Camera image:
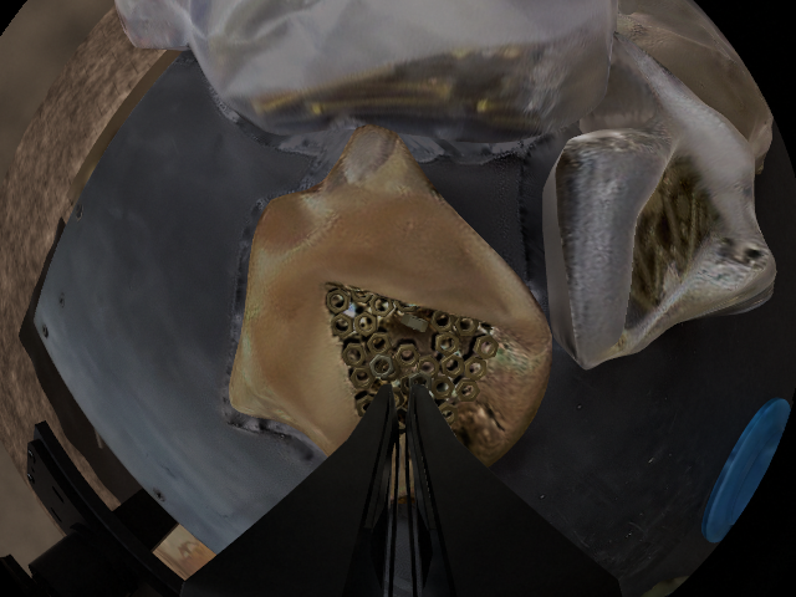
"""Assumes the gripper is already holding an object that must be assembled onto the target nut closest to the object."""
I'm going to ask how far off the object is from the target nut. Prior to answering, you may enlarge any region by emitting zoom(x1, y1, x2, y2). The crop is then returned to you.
zoom(320, 340, 450, 470)
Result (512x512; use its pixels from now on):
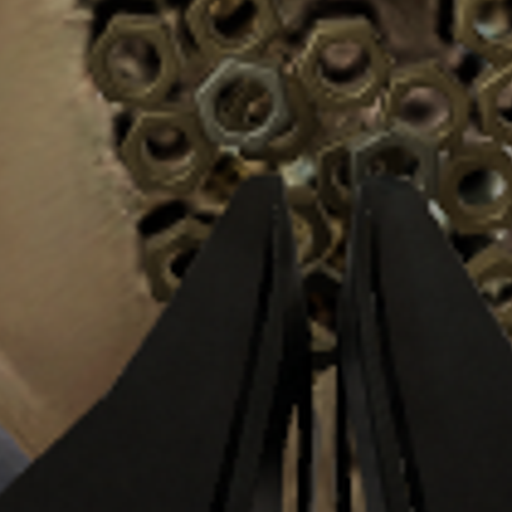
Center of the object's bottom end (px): [317, 311]
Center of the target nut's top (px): [285, 237]
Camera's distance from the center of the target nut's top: 12.0 cm
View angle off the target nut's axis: 19.6°
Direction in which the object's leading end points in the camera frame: [0.01, 0.10, 0.99]
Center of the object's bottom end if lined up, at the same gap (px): [280, 285]
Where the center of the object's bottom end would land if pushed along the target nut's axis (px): [319, 261]
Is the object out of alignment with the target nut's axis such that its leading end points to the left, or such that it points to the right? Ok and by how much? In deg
Unclear from this view: probably between 15.0° left and 13.0° right. A closer look or another angle would help.
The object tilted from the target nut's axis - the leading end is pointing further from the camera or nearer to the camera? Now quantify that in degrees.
Unclear from this view: somewhere between 3.0° nearer and 28.0° further. I'd look again from closer, or from another side.
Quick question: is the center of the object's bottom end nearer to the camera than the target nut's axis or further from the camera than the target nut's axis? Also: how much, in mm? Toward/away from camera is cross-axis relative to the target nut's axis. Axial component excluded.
Further, 2 mm
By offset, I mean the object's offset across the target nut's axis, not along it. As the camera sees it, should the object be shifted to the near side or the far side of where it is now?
the near side
